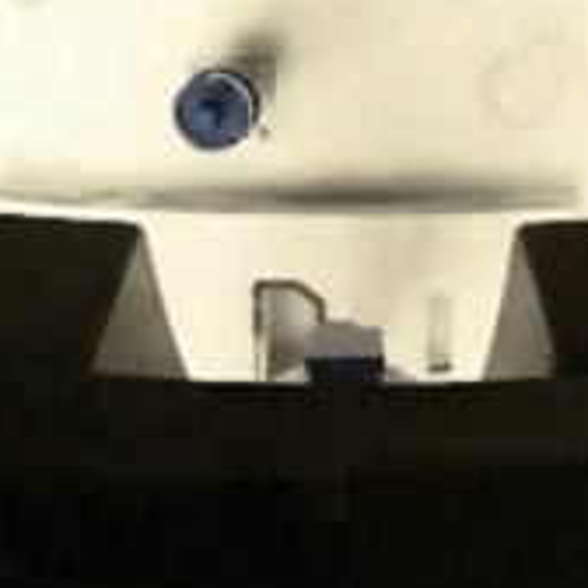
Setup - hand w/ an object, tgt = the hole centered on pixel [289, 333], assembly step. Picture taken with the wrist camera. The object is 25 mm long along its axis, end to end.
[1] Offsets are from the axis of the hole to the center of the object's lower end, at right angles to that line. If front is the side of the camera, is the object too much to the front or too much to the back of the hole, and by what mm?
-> Too much to the front, 1.8 mm.

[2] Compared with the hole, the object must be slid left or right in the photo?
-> Left

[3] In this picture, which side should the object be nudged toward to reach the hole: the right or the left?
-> It should be nudged toward the left.

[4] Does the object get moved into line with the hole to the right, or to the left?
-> left
